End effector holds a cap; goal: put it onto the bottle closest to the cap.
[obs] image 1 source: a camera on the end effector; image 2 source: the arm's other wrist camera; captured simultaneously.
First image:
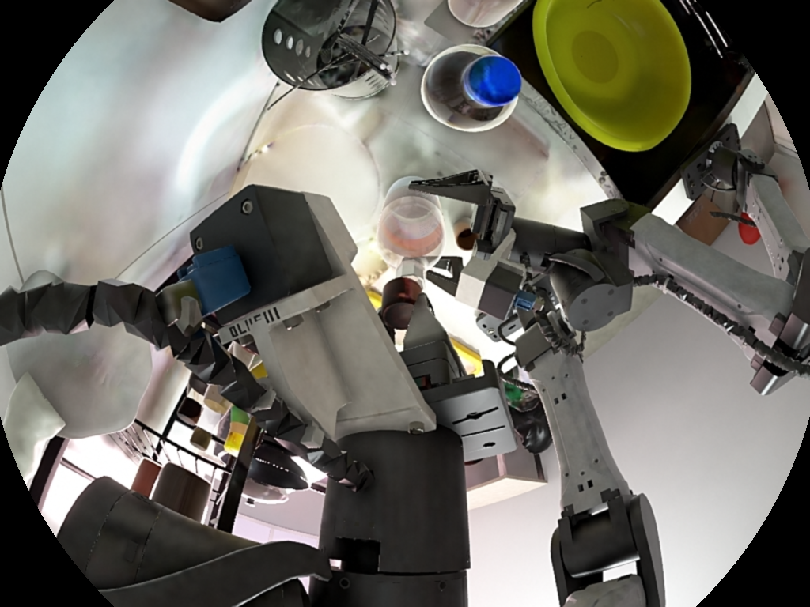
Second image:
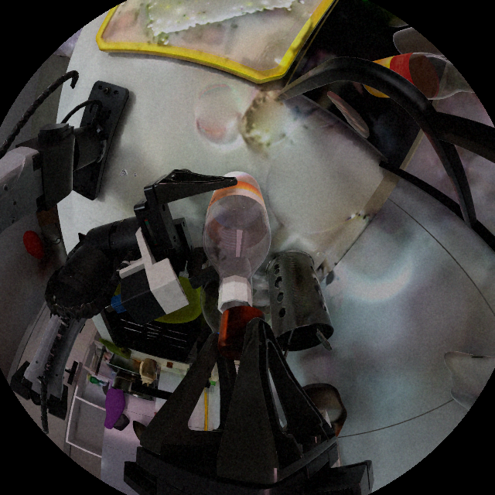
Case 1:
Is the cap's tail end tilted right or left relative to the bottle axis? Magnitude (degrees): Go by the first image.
1.9° right
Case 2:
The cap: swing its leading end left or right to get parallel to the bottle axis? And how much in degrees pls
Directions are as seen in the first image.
1.9° right
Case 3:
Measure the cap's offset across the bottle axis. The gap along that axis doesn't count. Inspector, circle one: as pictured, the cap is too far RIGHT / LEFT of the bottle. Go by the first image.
Left
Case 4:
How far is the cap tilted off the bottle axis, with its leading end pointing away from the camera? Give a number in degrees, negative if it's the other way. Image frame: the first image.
-4.2
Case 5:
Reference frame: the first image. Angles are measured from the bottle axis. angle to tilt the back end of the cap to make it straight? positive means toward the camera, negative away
+4.2°
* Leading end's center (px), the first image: (402, 292)
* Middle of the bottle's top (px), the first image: (410, 286)
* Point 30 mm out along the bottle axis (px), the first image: (409, 313)
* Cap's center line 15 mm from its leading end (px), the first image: (402, 307)
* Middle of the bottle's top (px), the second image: (235, 309)
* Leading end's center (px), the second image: (243, 319)
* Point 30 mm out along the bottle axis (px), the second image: (234, 351)
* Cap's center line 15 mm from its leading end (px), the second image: (242, 340)
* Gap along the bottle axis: 8 mm
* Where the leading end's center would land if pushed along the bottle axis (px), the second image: (243, 308)
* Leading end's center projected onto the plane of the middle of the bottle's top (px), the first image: (402, 286)
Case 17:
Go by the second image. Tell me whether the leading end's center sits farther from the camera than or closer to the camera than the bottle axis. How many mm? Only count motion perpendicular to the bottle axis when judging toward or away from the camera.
1 mm closer
